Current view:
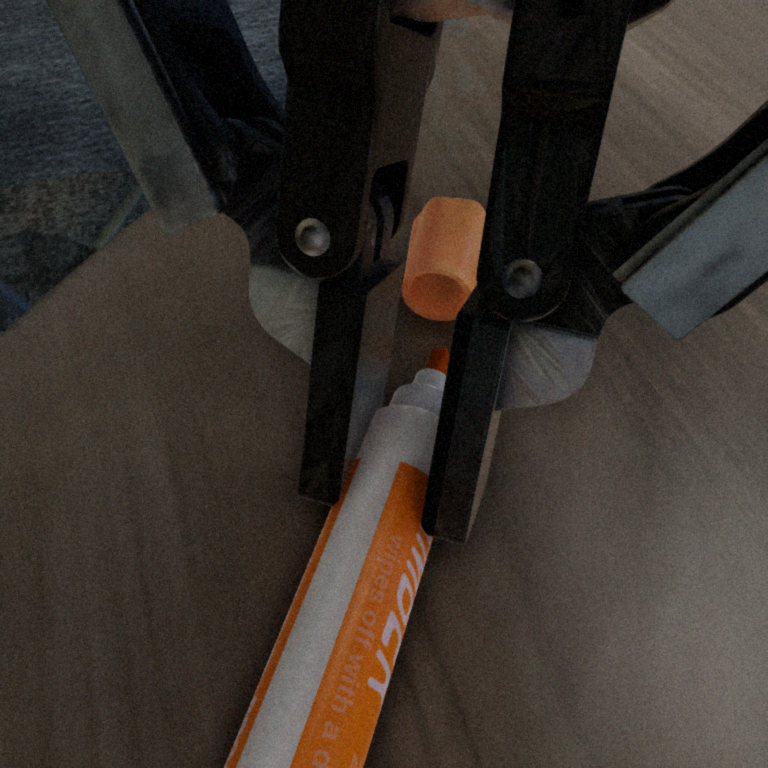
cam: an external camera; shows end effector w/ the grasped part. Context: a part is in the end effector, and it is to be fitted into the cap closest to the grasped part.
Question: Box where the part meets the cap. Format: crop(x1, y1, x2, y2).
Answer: crop(280, 210, 550, 480)
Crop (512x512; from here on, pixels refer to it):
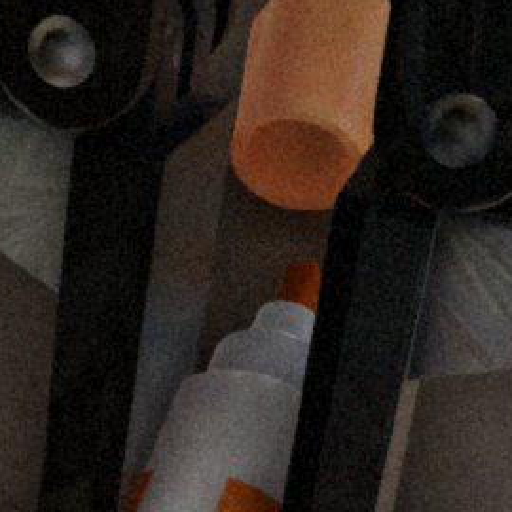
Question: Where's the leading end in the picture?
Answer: [308, 272]
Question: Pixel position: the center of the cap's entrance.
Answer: [296, 163]
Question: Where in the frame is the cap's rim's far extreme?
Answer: [287, 200]
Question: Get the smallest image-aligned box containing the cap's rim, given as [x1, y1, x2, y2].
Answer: [242, 121, 352, 203]
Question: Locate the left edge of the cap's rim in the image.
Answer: [242, 150]
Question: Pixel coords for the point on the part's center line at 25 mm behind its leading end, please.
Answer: [238, 467]
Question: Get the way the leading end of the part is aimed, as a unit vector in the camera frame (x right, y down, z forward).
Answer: [0.31, -0.76, 0.58]
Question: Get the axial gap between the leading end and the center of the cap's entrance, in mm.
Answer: 17.5 mm
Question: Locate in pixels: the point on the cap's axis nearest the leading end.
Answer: [266, 278]
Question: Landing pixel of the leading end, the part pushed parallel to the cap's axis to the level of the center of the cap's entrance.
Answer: [336, 155]
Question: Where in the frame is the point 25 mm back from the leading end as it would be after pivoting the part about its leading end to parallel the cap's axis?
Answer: [259, 473]
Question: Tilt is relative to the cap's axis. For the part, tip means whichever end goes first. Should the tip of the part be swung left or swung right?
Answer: It should be swung left.
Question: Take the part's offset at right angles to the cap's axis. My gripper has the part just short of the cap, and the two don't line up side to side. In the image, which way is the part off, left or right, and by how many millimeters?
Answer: Right, 4.2 mm
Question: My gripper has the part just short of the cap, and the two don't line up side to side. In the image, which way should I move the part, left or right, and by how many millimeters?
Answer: Left, 4.2 mm
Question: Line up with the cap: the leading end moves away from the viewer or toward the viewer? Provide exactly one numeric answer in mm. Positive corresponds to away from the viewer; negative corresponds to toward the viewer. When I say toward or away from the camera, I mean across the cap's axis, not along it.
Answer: +2.7
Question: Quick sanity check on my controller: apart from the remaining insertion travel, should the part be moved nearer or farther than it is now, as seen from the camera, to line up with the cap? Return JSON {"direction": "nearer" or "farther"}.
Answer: {"direction": "farther"}
